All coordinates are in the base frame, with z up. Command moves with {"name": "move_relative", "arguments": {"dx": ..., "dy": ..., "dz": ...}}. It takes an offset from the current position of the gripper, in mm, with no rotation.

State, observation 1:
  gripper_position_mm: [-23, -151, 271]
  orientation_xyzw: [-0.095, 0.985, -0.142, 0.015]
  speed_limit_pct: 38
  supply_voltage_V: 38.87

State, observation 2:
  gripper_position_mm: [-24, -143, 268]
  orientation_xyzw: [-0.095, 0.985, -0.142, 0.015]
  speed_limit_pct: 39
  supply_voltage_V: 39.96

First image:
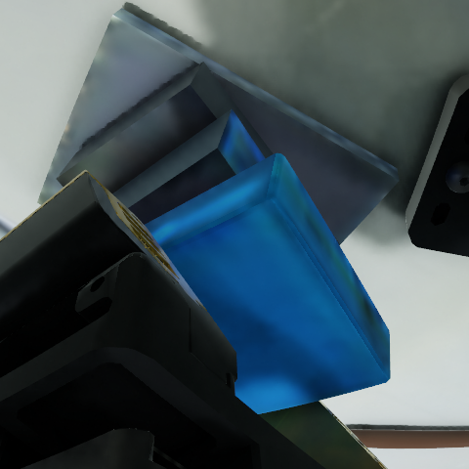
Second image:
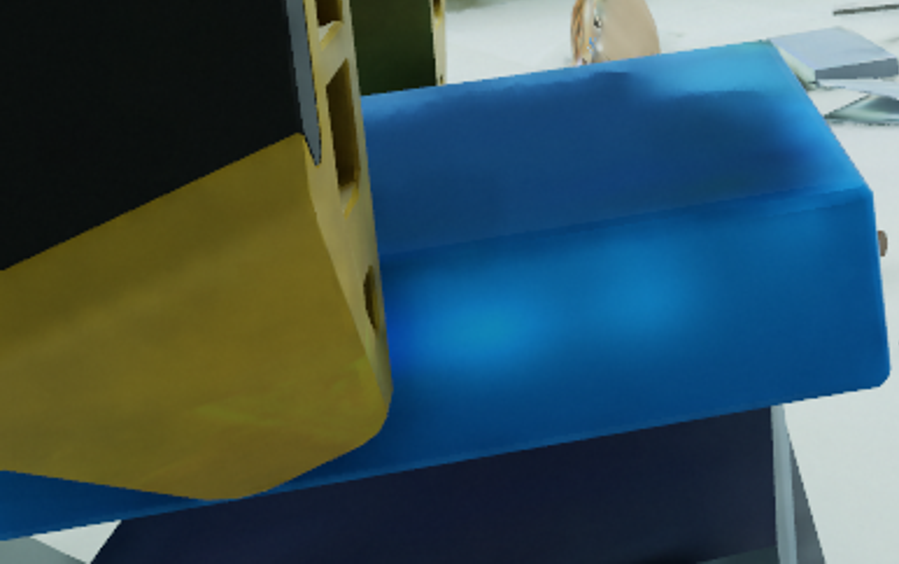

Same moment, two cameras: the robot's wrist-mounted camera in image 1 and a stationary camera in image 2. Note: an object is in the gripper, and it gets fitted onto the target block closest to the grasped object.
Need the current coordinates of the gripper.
[-24, -143, 268]
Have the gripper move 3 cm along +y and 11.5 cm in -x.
{"name": "move_relative", "arguments": {"dx": -115, "dy": 30, "dz": 0}}
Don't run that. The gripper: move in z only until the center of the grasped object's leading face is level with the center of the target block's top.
{"name": "move_relative", "arguments": {"dx": 0, "dy": 0, "dz": -13}}
